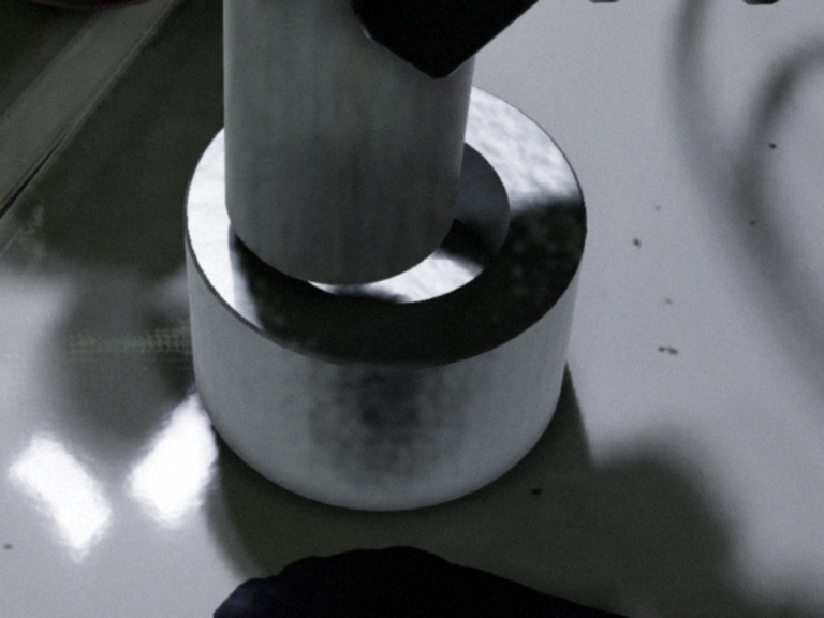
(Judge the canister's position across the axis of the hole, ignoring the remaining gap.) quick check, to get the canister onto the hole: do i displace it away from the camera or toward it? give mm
away from the camera, 2.6 mm
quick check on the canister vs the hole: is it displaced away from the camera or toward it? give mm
toward the camera, 2.6 mm
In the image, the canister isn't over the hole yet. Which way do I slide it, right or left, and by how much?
Right, 8.2 mm
